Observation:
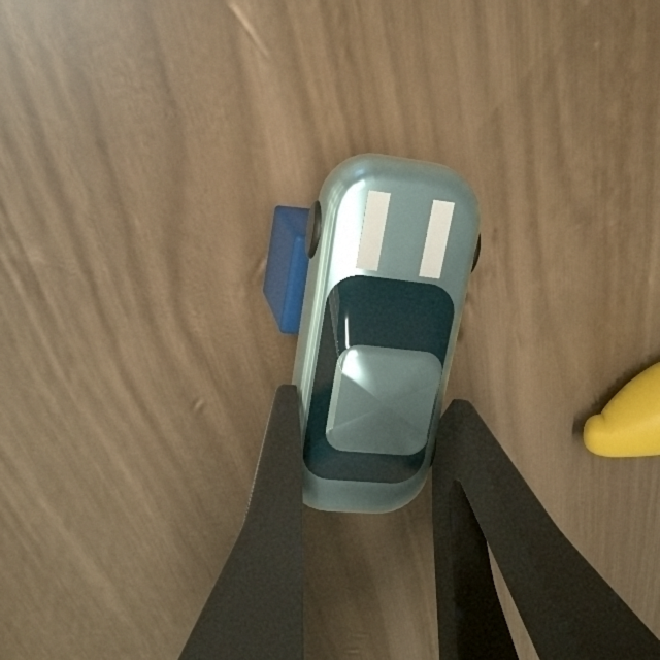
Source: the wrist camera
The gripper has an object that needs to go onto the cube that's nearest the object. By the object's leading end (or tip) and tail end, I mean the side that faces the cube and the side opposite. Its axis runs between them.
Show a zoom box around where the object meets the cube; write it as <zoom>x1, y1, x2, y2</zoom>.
<zoom>150, 170, 510, 530</zoom>
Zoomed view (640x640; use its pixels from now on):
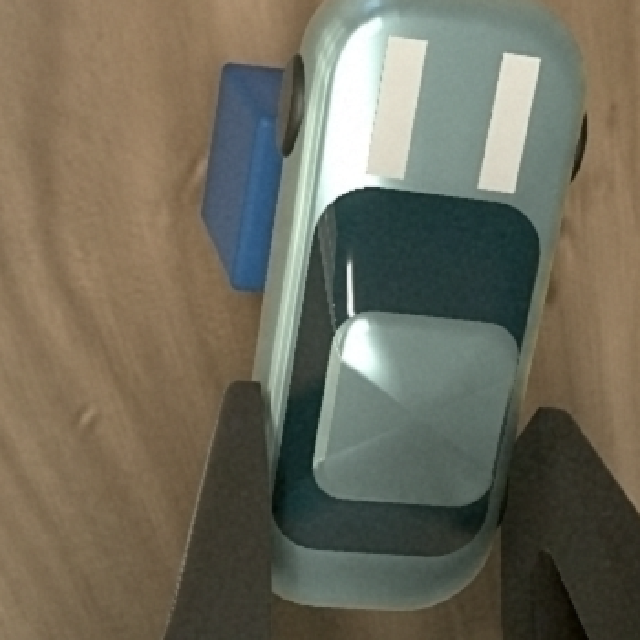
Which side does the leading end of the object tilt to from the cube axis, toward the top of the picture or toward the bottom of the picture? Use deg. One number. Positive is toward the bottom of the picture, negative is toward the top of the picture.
12
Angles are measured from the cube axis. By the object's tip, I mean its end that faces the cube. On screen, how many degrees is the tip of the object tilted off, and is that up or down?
12°, down
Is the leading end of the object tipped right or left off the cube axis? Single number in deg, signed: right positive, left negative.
7
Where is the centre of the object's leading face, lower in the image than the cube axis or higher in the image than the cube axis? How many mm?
0 mm
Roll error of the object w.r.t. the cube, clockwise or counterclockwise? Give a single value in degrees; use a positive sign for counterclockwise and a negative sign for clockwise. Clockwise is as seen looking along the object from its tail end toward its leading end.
-1
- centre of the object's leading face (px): (387, 293)
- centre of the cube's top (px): (335, 214)
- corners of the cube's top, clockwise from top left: (257, 115), (442, 130), (403, 301), (229, 296)
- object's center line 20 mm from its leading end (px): (428, 349)
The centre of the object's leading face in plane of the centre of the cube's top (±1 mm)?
no
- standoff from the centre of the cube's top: 23 mm
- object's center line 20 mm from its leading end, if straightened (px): (449, 383)
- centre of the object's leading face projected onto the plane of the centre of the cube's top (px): (334, 215)
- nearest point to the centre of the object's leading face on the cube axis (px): (388, 291)
